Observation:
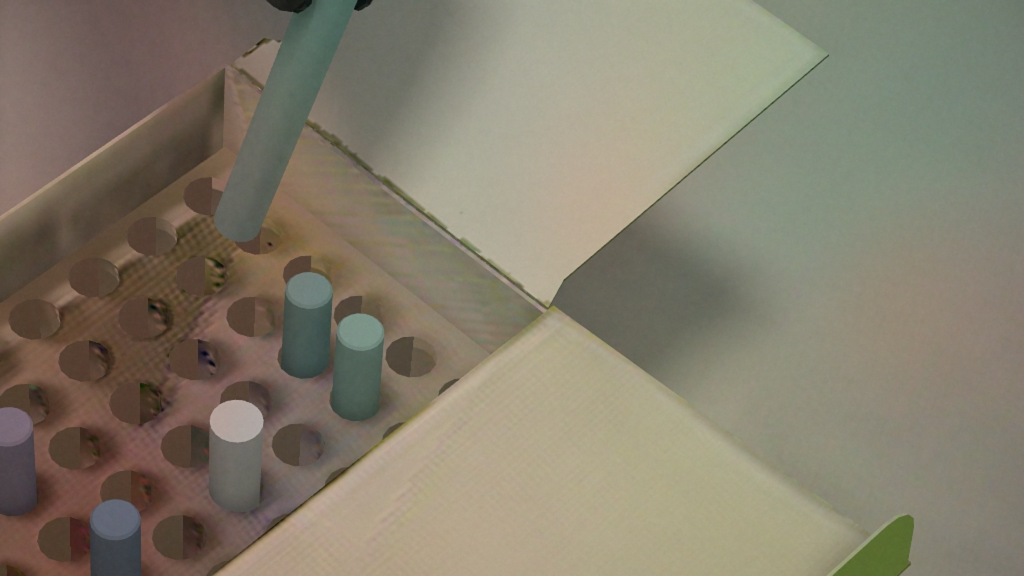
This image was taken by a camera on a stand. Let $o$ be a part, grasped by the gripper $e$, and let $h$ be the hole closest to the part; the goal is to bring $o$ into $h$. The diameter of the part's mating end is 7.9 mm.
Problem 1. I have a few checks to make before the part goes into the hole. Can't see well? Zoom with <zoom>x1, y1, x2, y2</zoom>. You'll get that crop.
<zoom>20, 0, 390, 370</zoom>
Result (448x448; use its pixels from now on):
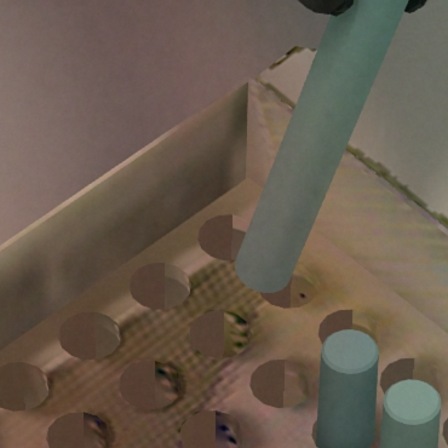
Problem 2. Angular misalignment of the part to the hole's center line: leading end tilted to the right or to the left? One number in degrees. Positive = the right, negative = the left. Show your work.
Leading end at [261, 272]
50 mm back along its center line: [357, 35]
If it were straight, that would be at [269, 17]
The difference has a component of 89.1 px to the right
At about 7.83 px/mm, that's 89.1 / 7.83 = 11.4 mm
Its tail end leans asin(11.4 / 50) = 13° that way, so its leading end points to the left
Answer: -13
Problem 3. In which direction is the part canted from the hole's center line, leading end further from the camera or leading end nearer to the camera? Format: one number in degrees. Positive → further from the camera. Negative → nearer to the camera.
2
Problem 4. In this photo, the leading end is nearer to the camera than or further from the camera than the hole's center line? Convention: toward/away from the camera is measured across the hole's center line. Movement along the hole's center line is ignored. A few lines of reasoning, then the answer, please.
Leading end at [261, 272], hole at [281, 383]
Gap along the axis ≈ 22.1 mm
Pushed straight in, it lands at [258, 374]
Its miss has a component of 8.6 px further from the camera
Scale that way ≈ 5.48 px/mm
Offset = 8.6 / 5.48 = 1.6 mm
Answer: further
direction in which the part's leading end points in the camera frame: [-0.31, 0.59, 0.74]
